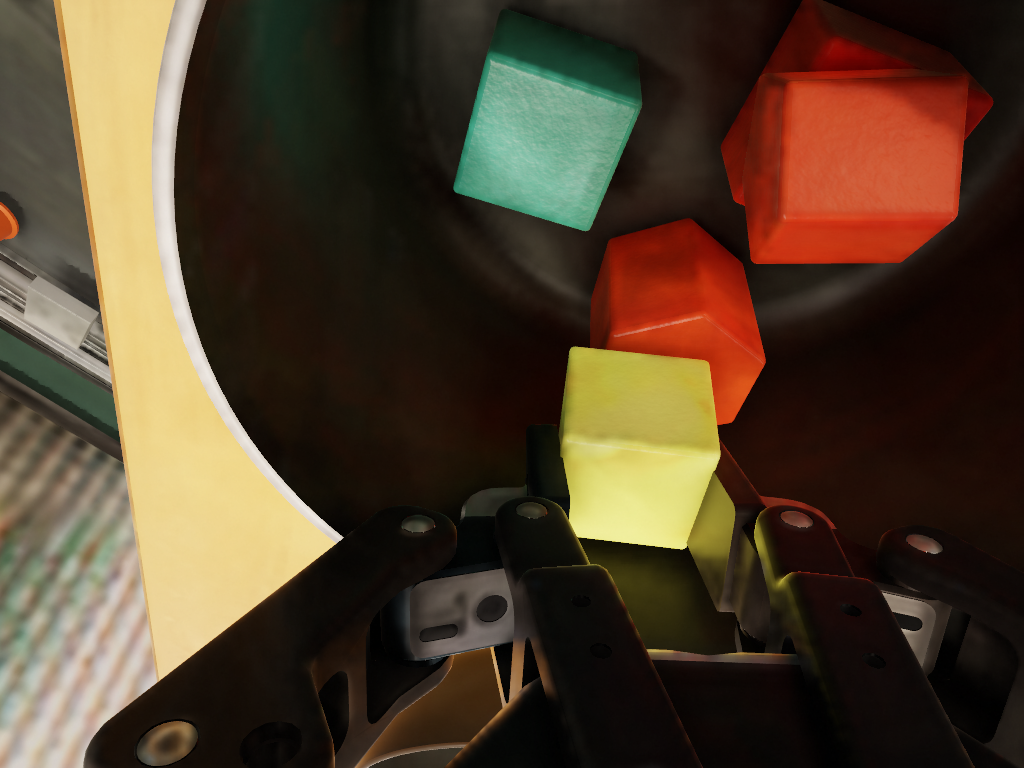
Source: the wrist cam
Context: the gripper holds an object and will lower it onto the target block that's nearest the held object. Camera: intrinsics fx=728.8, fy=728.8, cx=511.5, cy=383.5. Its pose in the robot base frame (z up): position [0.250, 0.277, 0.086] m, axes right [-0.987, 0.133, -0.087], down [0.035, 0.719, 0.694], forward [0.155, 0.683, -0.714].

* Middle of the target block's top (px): [675, 381]
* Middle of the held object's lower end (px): [628, 403]
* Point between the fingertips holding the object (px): [619, 465]
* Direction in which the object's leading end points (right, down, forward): [0.11, -0.69, 0.72]
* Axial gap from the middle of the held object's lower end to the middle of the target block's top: 6.8 mm
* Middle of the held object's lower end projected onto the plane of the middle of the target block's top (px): [627, 383]
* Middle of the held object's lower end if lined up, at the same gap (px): [677, 401]
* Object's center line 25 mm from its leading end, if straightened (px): [631, 488]
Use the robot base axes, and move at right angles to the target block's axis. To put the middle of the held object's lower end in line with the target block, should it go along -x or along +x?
-x
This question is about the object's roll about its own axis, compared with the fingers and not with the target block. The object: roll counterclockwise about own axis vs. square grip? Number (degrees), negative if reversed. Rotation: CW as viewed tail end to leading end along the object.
0
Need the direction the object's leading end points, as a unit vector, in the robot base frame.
[-0.02, 0.01, -1.00]
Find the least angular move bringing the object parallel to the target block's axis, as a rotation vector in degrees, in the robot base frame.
[-1, -1, 0]
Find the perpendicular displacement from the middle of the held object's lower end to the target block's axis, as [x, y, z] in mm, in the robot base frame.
[-11.2, 0.0, 0.0]
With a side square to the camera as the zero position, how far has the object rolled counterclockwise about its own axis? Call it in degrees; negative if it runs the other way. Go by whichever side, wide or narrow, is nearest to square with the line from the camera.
-9
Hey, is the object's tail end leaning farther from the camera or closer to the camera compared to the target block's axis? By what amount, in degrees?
Closer, 1 degree
